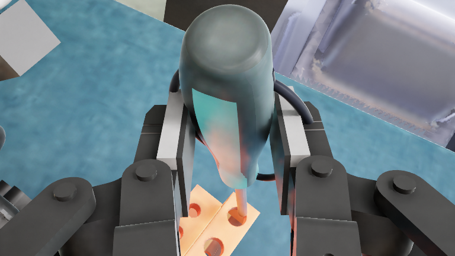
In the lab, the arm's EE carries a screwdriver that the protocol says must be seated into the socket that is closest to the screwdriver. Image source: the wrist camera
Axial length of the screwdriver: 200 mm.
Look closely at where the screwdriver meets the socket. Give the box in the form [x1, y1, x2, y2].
[190, 156, 290, 256]
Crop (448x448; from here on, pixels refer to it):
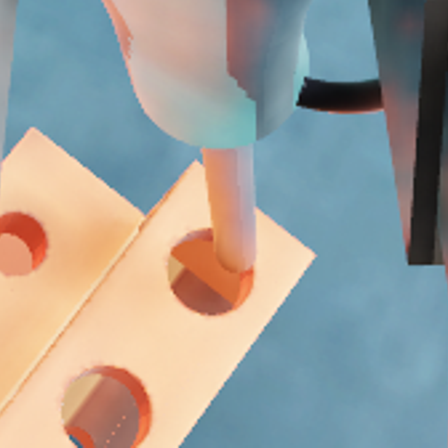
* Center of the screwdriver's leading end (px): (237, 266)
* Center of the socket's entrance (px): (210, 271)
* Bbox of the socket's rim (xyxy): [168, 228, 252, 314]
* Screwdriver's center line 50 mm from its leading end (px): (229, 175)
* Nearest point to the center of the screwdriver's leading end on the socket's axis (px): (215, 267)
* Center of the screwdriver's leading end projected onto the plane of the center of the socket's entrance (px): (233, 269)

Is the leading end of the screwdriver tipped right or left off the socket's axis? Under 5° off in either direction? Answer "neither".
Right

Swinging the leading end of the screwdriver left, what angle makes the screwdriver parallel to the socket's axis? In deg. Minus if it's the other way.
15

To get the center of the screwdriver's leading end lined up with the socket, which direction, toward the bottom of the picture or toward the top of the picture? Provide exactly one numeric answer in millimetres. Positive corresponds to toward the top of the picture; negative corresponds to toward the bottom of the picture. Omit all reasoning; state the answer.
-0.3

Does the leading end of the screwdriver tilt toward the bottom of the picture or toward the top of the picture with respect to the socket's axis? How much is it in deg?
Down, 1°

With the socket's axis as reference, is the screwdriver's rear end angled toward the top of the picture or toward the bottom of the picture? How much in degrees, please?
Up, 1°
